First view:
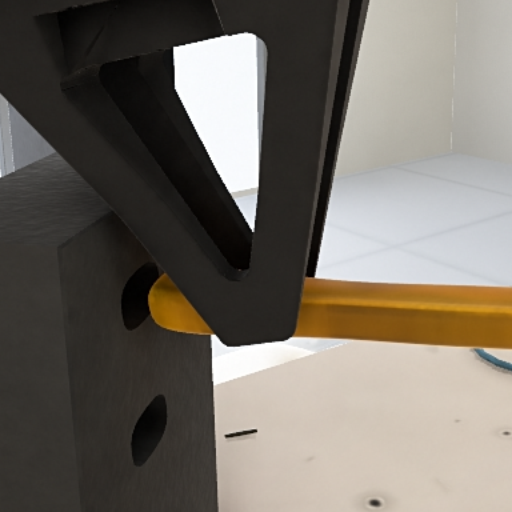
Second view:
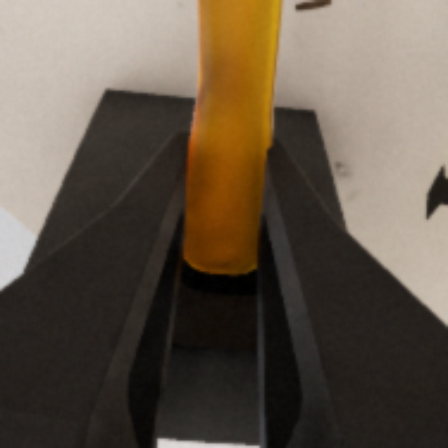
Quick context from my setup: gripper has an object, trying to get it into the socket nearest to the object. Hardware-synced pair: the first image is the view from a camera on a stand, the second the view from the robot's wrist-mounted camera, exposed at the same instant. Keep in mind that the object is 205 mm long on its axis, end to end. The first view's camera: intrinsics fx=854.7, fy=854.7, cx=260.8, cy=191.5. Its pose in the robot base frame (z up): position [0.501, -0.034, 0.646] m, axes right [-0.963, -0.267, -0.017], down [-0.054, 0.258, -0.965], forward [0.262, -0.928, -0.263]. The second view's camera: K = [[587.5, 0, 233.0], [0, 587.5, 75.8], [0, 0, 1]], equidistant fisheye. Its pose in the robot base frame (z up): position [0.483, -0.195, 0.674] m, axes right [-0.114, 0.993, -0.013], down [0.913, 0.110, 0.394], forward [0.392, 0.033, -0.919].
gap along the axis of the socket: 2.7 mm
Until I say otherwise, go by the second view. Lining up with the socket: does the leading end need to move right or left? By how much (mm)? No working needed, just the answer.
0.5 mm right
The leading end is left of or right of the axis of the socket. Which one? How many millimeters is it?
0.5 mm left
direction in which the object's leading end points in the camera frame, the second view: [-0.06, 0.92, 0.40]
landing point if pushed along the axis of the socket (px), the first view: (142, 294)
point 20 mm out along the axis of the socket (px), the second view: (233, 202)
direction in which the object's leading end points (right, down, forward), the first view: [-0.98, -0.04, 0.21]
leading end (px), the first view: (154, 295)
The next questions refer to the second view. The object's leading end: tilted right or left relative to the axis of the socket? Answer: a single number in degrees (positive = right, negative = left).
3
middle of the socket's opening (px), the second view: (223, 275)
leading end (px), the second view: (222, 265)
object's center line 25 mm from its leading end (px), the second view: (228, 169)
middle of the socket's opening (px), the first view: (141, 294)
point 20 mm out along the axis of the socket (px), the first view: (232, 303)
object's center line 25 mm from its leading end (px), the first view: (271, 303)
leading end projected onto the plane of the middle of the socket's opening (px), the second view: (220, 274)
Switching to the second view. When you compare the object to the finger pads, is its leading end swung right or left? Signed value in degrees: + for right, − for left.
0
